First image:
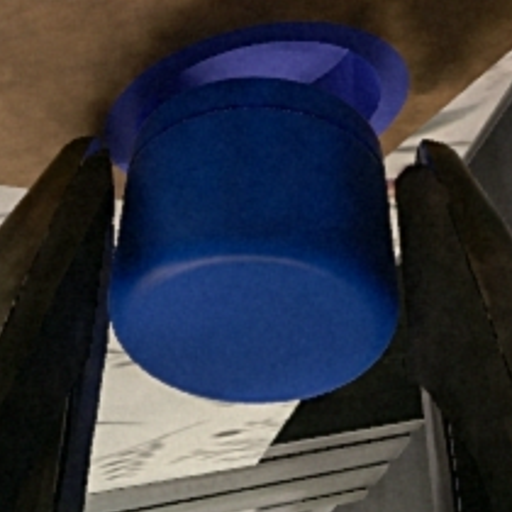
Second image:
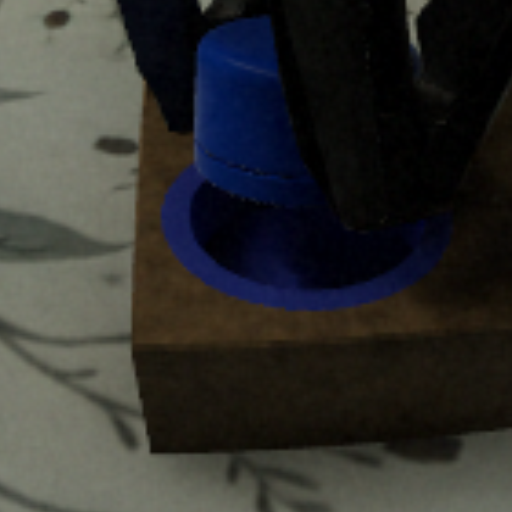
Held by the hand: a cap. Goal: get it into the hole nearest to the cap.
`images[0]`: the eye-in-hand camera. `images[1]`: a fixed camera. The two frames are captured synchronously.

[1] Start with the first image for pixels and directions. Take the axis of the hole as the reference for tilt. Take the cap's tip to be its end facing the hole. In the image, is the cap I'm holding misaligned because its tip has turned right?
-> Yes
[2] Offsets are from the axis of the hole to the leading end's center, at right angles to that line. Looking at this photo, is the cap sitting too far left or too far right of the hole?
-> It's sitting too far left.
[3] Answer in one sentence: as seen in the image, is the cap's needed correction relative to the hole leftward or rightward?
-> Its needed correction is rightward.
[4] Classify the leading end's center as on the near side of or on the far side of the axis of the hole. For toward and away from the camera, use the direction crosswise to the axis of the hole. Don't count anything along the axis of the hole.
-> near side
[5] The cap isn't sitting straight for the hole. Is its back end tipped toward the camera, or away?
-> Toward
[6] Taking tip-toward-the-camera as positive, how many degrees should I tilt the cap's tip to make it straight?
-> 11 degrees
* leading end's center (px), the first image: (257, 164)
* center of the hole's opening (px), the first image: (261, 116)
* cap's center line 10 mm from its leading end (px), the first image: (255, 253)
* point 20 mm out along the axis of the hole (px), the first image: (292, 301)
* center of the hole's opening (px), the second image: (306, 213)
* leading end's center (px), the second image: (307, 165)
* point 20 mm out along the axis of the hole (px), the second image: (304, 87)
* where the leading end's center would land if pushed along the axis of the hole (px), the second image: (308, 203)
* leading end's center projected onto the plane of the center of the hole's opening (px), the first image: (249, 112)
